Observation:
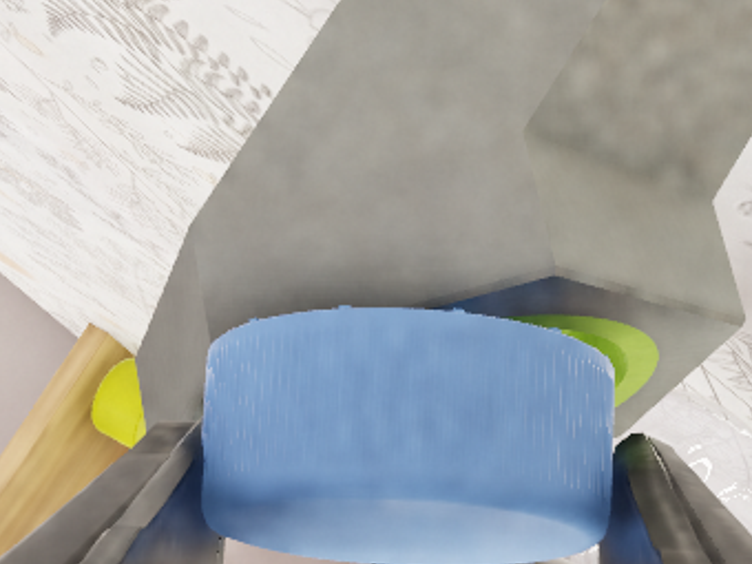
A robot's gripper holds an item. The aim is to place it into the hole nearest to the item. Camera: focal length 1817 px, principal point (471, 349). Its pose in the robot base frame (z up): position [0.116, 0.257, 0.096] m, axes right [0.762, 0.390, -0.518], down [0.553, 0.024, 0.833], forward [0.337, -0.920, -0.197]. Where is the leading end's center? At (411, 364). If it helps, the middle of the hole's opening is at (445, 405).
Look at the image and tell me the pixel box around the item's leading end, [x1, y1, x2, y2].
[208, 303, 614, 414]

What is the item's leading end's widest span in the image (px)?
406 px

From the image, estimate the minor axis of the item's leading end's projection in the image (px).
109 px

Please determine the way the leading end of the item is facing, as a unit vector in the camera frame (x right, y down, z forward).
[0.04, -0.96, 0.28]

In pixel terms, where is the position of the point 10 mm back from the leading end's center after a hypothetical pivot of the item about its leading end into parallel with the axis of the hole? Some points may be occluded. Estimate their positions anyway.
(436, 481)

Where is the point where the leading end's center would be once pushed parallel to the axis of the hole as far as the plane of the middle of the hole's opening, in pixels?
(401, 317)

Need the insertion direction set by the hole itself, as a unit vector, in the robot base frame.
[-0.55, -0.42, -0.72]

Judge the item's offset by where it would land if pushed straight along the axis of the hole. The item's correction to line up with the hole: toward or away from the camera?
Away

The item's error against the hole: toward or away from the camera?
Toward

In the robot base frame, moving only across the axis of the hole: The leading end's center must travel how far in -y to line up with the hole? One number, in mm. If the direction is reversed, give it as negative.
20

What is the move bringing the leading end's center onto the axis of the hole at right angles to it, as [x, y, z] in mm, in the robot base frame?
[14.6, -19.7, 0.3]

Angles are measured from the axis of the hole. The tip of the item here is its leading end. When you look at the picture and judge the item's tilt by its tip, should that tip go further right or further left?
The tip should go further left.

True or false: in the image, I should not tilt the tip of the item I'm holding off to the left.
False

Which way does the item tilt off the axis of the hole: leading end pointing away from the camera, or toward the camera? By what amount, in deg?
Toward, 3.9°

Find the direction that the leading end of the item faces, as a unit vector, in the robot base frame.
[-0.41, -0.26, -0.87]

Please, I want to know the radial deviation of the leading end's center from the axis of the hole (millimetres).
24 mm

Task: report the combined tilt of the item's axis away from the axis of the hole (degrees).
14.8°
